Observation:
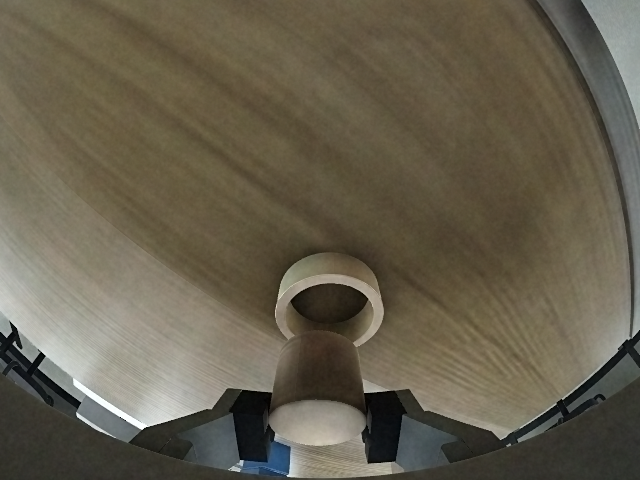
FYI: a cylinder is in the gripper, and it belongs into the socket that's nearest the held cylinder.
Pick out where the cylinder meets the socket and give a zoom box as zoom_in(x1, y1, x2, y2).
zoom_in(190, 190, 440, 440)
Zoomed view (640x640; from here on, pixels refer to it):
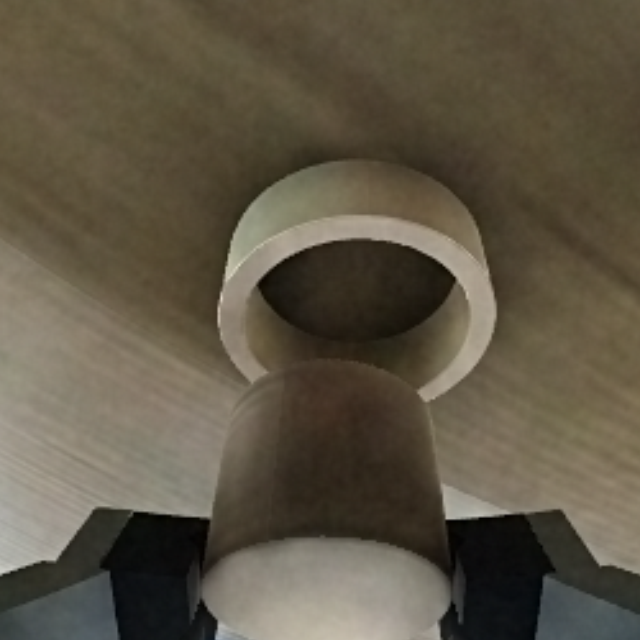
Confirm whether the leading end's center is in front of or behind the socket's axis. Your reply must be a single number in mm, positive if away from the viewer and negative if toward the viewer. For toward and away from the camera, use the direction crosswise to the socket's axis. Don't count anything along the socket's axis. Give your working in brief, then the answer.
Leading end at (330, 432), socket at (357, 330)
Gap along the axis ≈ 10.4 mm
Pushed straight in, it lands at (331, 379)
Its miss has a component of 49.1 px away from the viewer
Scale that way ≈ 4.6 px/mm
Offset = 49.1 / 4.6 = 10.7 mm
Final answer: 10.7
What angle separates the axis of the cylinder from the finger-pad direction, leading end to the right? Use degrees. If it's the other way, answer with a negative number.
0
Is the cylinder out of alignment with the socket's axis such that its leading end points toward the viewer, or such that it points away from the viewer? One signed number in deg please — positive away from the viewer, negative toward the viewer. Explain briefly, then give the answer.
Leading end at (330, 432)
20 mm back along its center line: (327, 544)
If it were straight, that would be at (328, 552)
The difference has a component of 7.4 px toward the viewer
At about 3.64 px/mm, that's 7.4 / 3.64 = 2.0 mm
Its back end leans asin(2.0 / 20) = 6° that way, so its leading end points away from the viewer
Final answer: 6
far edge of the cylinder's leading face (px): (331, 493)
